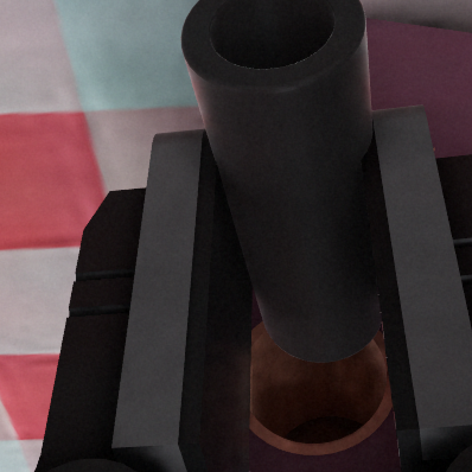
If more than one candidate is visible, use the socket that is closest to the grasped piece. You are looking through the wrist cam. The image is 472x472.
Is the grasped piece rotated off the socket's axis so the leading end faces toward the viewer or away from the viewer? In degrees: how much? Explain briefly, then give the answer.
If it were straight, the grasped piece would be seen about 34° from end-on
It's seen about 33° from end-on
Its back end leans 34 - 33 = 1° toward the viewer, so its leading end points away from the viewer
Answer: Away, 1 degree
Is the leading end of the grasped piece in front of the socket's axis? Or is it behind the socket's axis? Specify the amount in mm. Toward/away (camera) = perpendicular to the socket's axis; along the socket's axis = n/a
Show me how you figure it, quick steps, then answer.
Leading end at (323, 311), socket at (313, 375)
Gap along the axis ≈ 11.7 mm
Pushed straight in, it lands at (332, 366)
Its miss has a component of 5.8 px away from the viewer
Scale that way ≈ 7.38 px/mm
Offset = 5.8 / 7.38 = 0.8 mm
Answer: Behind, 0.8 mm
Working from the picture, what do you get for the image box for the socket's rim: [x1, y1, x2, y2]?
[242, 313, 386, 443]
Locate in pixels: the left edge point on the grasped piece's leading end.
(263, 321)
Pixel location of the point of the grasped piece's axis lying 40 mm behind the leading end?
(278, 61)
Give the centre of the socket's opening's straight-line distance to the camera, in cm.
13.6 cm
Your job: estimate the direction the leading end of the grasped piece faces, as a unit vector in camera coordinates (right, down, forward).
[0.18, 0.73, 0.66]
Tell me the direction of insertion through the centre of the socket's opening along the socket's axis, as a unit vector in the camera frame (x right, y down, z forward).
[0.17, 0.73, 0.66]
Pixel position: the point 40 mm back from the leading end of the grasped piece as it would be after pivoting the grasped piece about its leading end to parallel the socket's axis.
(283, 58)
